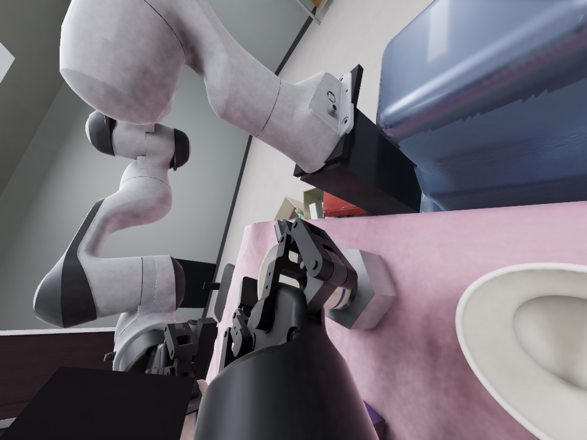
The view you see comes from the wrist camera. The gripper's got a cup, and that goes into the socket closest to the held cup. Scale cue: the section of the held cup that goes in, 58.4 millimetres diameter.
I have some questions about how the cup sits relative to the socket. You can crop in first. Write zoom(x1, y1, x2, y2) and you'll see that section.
zoom(250, 220, 390, 360)
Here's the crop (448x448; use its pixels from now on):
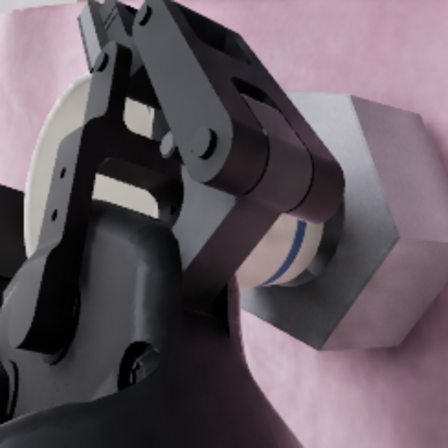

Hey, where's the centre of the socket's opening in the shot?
(280, 201)

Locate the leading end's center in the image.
(266, 209)

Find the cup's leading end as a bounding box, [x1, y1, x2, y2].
[217, 139, 325, 284]

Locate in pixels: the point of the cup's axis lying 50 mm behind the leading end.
(168, 195)

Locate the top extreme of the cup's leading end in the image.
(269, 139)

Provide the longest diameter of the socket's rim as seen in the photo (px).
162 px

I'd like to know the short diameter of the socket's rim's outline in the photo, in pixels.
116 px

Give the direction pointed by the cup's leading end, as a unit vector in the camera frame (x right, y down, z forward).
[0.78, 0.29, 0.56]

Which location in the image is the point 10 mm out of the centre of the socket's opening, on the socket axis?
(262, 199)

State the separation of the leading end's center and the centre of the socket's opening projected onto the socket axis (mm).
6.7 mm

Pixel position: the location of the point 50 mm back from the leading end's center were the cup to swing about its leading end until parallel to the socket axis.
(161, 197)

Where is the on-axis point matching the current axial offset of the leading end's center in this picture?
(268, 199)

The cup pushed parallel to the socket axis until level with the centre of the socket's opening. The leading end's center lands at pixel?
(278, 210)

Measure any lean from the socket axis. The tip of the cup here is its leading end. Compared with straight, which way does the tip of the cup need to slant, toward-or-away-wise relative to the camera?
Toward the camera

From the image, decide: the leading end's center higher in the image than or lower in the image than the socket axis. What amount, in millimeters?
Lower, 3.4 mm

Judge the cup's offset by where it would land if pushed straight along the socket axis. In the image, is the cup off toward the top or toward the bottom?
Bottom
